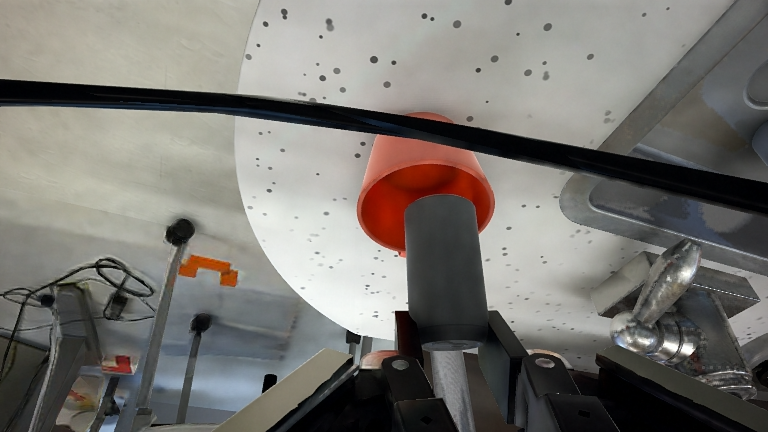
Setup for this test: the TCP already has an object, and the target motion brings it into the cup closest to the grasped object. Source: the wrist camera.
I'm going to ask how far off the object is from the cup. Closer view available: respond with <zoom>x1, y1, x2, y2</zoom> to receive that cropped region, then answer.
<zoom>290, 50, 620, 380</zoom>
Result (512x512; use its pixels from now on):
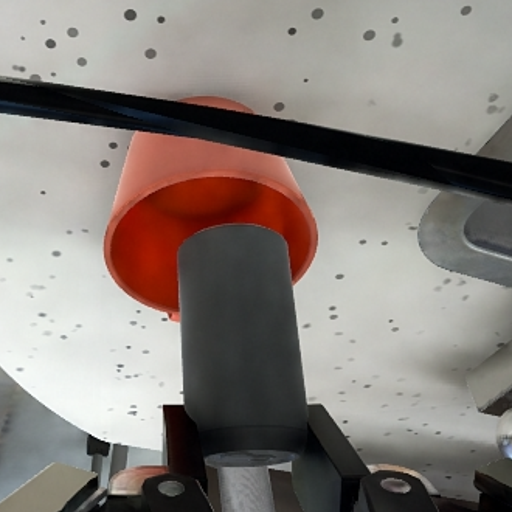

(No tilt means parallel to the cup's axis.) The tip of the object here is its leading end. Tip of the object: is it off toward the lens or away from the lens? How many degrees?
Toward the lens, 16°

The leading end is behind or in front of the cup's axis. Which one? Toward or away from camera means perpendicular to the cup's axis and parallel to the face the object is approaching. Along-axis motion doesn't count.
In front

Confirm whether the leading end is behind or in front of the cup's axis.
In front

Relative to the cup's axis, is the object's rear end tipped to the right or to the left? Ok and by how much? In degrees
2° left

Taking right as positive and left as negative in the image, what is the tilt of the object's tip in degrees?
2°

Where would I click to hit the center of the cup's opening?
(210, 253)

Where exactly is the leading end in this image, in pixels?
(231, 244)

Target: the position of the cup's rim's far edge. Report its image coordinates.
(218, 313)

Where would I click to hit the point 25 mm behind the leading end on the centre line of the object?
(239, 338)

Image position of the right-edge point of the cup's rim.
(311, 241)

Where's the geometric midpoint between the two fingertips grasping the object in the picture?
(241, 434)

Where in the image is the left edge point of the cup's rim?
(111, 264)

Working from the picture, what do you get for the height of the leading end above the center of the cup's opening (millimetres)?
4.9

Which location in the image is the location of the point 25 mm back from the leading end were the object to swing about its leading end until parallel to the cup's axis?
(241, 323)

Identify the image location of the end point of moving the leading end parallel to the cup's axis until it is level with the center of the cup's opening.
(229, 231)
